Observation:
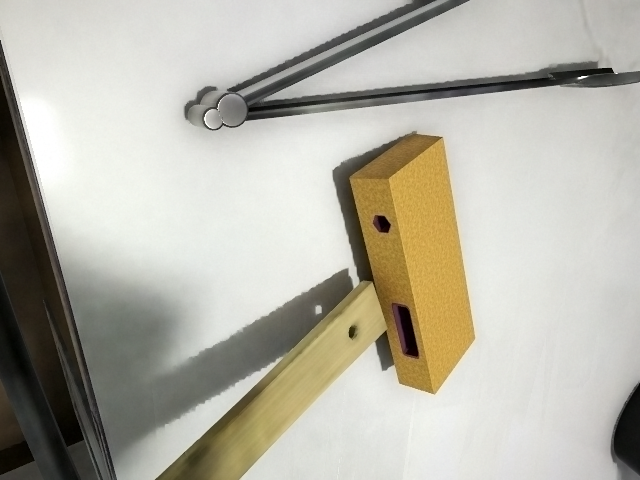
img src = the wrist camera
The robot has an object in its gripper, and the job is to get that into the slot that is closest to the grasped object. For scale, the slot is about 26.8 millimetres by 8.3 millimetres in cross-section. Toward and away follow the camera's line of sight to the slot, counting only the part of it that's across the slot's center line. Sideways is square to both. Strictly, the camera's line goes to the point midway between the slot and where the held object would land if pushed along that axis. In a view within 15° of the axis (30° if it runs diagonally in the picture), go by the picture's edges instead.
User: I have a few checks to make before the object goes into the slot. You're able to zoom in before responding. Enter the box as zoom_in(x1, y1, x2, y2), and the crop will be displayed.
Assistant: zoom_in(190, 190, 480, 480)
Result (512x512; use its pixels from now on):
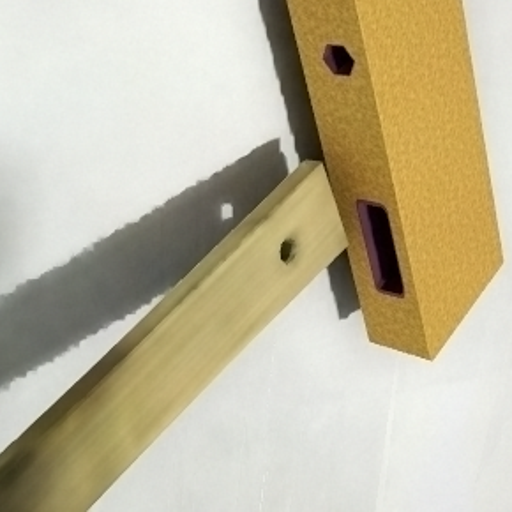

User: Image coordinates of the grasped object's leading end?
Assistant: (328, 201)

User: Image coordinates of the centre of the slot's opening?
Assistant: (381, 249)

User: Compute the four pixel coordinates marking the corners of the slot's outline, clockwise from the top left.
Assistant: (356, 202), (385, 208), (404, 295), (376, 288)

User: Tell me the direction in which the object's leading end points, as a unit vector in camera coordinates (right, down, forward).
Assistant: [0.62, -0.48, 0.62]

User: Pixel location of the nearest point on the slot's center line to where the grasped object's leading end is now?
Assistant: (371, 261)

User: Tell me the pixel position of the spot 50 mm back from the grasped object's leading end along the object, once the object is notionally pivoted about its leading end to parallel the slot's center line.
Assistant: (201, 331)

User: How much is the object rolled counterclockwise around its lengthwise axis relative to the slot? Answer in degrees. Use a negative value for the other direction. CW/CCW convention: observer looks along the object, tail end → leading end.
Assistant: +3

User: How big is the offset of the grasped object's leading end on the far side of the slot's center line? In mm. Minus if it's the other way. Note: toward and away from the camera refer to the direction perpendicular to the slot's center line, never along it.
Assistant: -5.5

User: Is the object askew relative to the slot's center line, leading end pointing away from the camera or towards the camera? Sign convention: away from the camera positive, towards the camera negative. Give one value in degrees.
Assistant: -1

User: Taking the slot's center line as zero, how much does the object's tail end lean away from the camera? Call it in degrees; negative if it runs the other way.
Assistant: +1

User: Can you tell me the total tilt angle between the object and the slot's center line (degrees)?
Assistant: 1 deg
